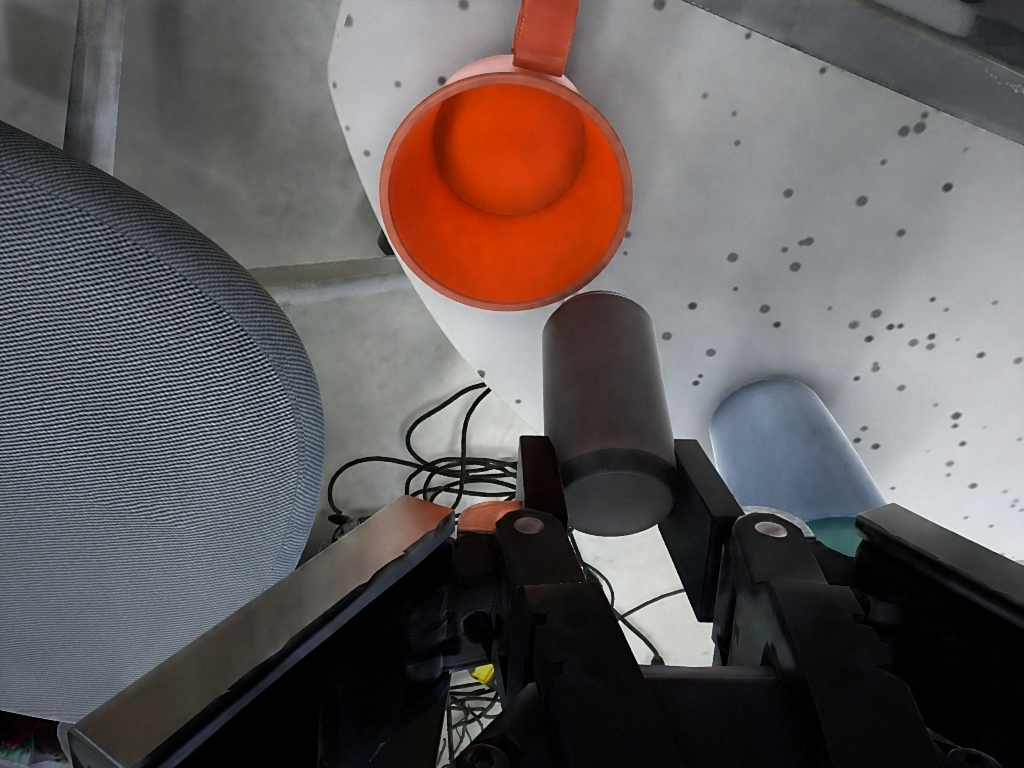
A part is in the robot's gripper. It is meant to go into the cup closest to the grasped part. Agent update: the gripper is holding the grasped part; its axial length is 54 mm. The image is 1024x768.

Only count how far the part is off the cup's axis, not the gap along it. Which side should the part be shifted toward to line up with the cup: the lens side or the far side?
the lens side

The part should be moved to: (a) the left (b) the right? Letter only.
a

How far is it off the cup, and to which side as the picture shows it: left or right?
20 mm to the right

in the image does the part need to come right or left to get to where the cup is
left

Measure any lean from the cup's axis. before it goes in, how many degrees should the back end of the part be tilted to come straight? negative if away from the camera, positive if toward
+8.6°
